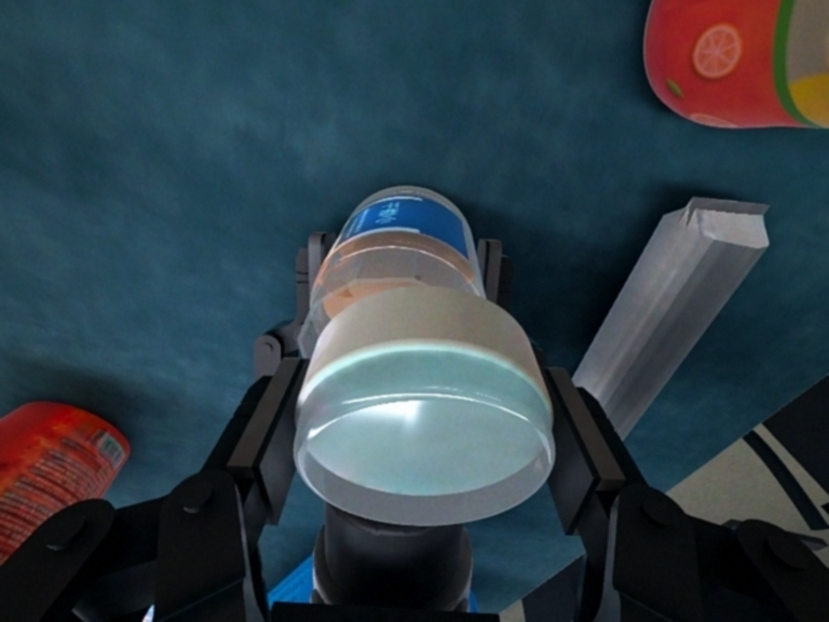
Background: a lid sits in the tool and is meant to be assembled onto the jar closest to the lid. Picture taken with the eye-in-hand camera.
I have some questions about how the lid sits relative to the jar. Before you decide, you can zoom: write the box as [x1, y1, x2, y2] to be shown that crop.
[180, 112, 690, 622]
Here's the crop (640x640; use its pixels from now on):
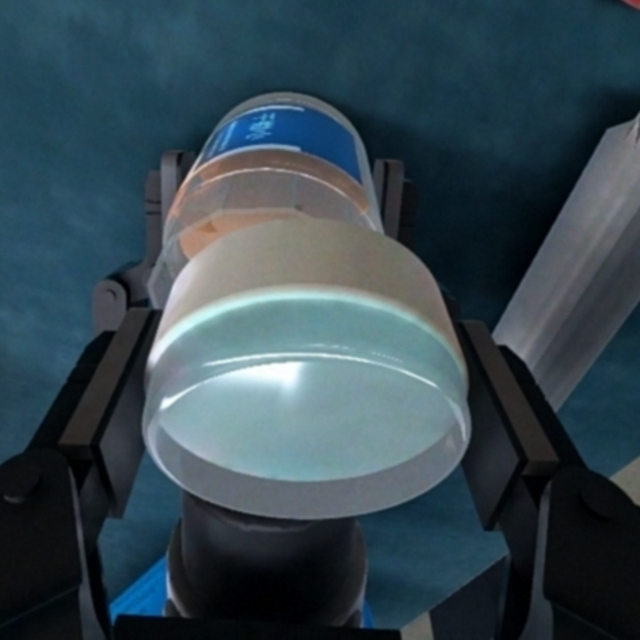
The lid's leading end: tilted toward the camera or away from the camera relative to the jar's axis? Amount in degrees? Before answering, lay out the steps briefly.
Leading end at (304, 329)
30 mm back along its center line: (305, 444)
If it were straight, that would be at (301, 439)
The difference has a component of 4.6 px away from the camera
At about 2.94 px/mm, that's 4.6 / 2.94 = 1.6 mm
Its rear end leans asin(1.6 / 30) = 3° that way, so its leading end points toward the camera
=> 3° toward
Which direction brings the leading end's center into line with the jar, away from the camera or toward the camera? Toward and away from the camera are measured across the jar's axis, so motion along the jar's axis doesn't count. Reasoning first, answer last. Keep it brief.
Leading end at (304, 329), jar at (267, 309)
Gap along the axis ≈ 4.1 mm
Pushed straight on, it lands at (304, 318)
Its miss has a component of 5.7 px away from the camera
Scale that way ≈ 2.87 px/mm
Offset = 5.7 / 2.87 = 2.0 mm
=> Toward
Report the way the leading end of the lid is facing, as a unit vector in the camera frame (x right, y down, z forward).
[0.01, -0.61, 0.79]
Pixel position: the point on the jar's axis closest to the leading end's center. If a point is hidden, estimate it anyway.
(266, 320)
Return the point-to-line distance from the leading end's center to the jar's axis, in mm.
9.9
